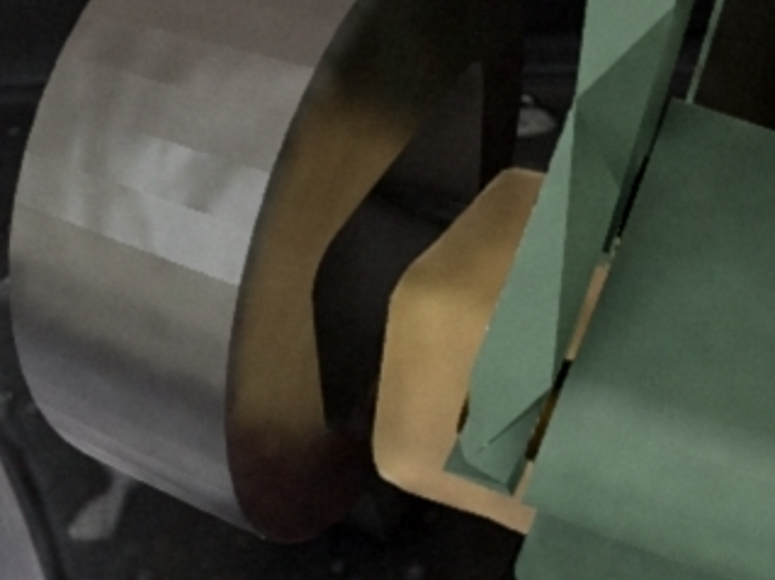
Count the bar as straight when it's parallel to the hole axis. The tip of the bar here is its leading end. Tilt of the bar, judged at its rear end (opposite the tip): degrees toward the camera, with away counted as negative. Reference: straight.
-2°
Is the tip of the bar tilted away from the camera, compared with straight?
No
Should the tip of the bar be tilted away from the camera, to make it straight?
Yes
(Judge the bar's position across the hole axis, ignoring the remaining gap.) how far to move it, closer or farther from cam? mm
closer, 7 mm
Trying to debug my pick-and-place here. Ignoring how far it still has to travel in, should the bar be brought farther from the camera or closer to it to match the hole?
Closer
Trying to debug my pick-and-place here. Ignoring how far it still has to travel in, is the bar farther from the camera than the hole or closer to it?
Farther
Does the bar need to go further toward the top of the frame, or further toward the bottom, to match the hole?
Further toward the top
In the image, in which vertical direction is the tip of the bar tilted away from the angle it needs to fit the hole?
Down
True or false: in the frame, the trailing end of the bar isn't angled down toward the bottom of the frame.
True
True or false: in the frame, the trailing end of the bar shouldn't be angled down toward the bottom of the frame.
False
